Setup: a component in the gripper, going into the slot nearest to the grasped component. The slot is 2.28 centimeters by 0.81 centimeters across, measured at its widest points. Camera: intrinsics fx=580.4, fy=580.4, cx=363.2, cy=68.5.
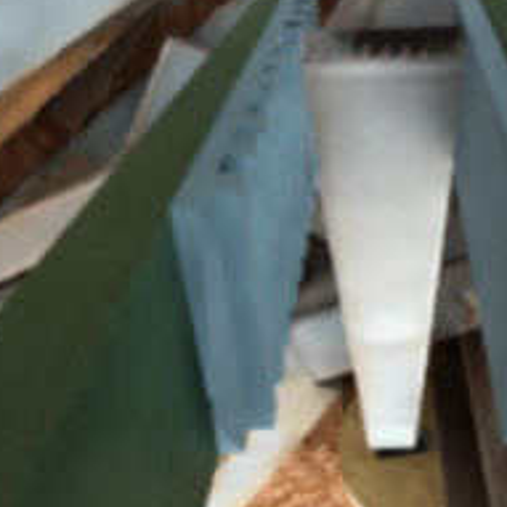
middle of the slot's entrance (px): [403, 443]
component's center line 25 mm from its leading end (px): [391, 428]
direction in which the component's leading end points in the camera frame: [0.04, 0.67, 0.74]
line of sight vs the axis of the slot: 10°
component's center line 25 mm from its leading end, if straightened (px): [392, 426]
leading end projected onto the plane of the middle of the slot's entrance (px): [391, 445]
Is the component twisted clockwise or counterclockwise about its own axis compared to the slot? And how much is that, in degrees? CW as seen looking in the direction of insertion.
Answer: 7° clockwise
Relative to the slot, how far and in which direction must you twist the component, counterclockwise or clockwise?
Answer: Twist it 7° counterclockwise.
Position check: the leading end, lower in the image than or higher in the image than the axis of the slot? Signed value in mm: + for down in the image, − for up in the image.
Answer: 0
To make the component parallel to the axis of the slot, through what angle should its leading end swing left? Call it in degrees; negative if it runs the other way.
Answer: +1
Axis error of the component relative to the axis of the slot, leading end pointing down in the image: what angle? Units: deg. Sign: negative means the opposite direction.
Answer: -1
